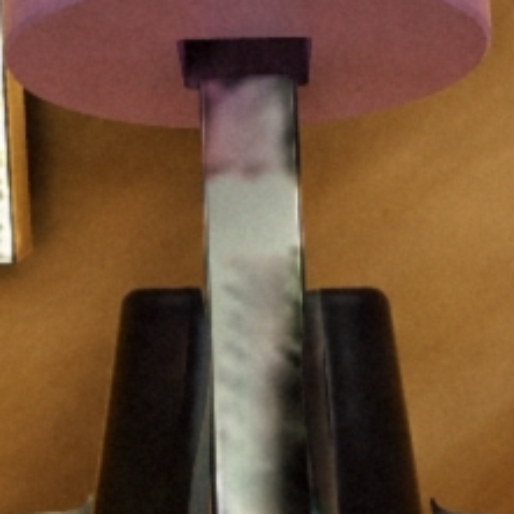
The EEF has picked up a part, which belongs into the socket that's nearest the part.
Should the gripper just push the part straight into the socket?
No. Swing the part's tail end 2° away from the camera, pivoting on its leading end. Shift the part 5.9 mm towards the camera. Then slide it straight in.
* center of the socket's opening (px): x=245, y=64
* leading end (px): x=249, y=95
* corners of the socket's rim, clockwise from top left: x=175, y=39, x=312, y=34, x=308, y=85, x=185, y=90
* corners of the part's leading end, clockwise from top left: x=198, y=74, x=296, y=71, x=296, y=114, x=206, y=116
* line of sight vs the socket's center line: 72°
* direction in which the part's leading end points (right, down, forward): [0.00, -0.97, 0.26]
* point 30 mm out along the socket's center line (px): x=255, y=376
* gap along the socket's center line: 1.3 mm
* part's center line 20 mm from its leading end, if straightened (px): x=255, y=292
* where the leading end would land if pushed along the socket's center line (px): x=249, y=82
